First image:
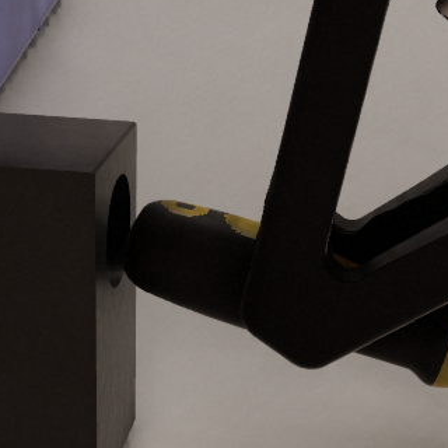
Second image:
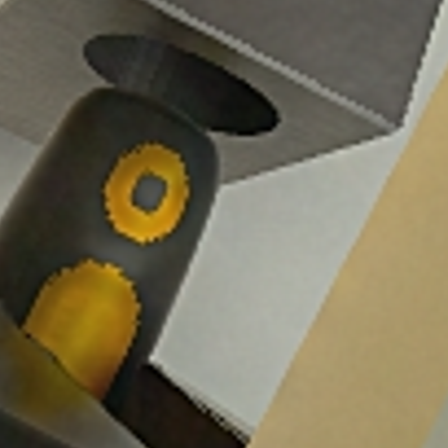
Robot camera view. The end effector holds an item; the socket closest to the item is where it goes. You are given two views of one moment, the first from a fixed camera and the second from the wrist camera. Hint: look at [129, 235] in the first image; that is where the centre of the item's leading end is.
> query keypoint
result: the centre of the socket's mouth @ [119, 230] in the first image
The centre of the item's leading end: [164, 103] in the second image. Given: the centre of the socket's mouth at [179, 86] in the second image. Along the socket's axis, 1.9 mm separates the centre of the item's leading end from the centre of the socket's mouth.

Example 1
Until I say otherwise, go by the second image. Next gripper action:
Tilt the item's tail end 4° right and 14° toward the camera, pivoting on its leading end. Shift the item 0.6 mm right. Then slide it straight in.
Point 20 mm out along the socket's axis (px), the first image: [238, 239]
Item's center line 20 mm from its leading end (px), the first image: [244, 272]
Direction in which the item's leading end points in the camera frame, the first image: [-0.95, -0.31, -0.02]
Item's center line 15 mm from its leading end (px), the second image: [86, 259]
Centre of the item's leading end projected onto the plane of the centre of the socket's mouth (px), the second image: [172, 85]
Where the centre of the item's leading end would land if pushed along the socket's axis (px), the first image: [118, 235]
